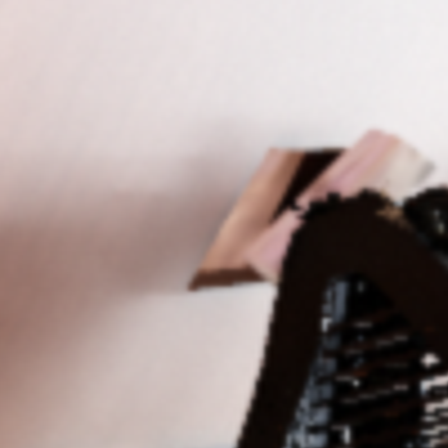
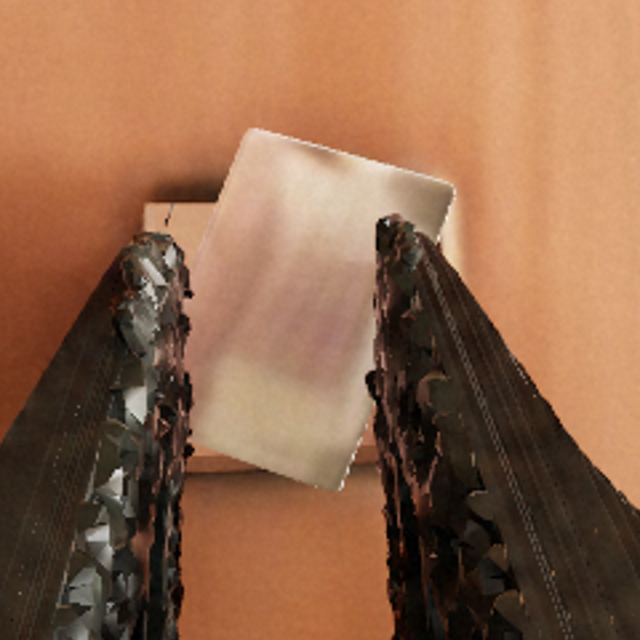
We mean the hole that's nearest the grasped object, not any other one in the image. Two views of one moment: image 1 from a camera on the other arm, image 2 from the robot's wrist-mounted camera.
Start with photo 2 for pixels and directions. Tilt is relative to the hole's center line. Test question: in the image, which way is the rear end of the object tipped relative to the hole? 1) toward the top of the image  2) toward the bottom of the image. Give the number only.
2
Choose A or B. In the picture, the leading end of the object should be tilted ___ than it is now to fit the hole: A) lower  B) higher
A
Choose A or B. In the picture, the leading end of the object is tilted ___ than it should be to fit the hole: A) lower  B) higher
B
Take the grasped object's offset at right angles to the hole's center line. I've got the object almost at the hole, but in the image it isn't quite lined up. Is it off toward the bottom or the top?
top
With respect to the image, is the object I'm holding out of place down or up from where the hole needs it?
up
